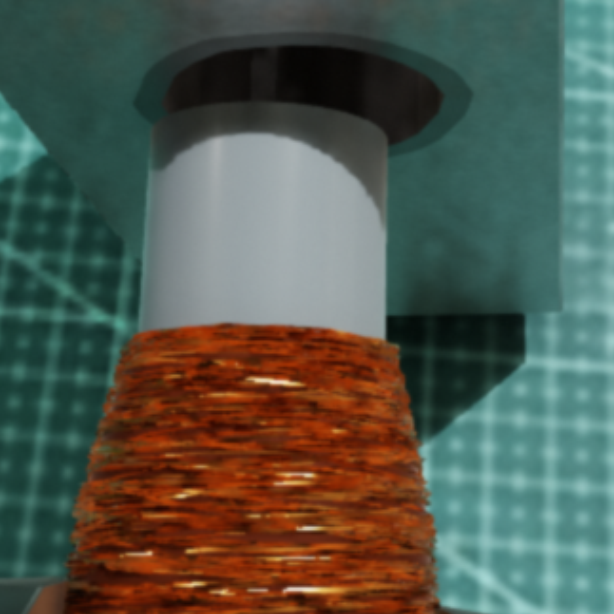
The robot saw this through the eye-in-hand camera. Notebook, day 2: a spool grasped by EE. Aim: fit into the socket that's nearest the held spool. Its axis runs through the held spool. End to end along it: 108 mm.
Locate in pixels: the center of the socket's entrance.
[302, 104]

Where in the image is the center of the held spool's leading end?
[269, 138]

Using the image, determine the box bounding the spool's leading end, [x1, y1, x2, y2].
[151, 101, 386, 170]

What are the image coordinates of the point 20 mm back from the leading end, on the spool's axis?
[261, 328]

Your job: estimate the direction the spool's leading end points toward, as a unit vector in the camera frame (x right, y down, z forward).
[0.03, -0.94, 0.33]

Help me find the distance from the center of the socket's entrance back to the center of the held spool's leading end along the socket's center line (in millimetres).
4.1

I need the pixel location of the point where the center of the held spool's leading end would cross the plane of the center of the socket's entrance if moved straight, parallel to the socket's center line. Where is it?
[270, 102]

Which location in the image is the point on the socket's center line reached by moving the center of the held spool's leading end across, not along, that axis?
[301, 140]

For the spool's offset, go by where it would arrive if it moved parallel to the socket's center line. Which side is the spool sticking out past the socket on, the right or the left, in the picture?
left

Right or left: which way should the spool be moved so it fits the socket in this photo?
right

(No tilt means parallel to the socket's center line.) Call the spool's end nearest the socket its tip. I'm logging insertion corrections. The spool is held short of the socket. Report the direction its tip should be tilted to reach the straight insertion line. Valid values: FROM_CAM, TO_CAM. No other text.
FROM_CAM

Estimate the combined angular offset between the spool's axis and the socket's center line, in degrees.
5
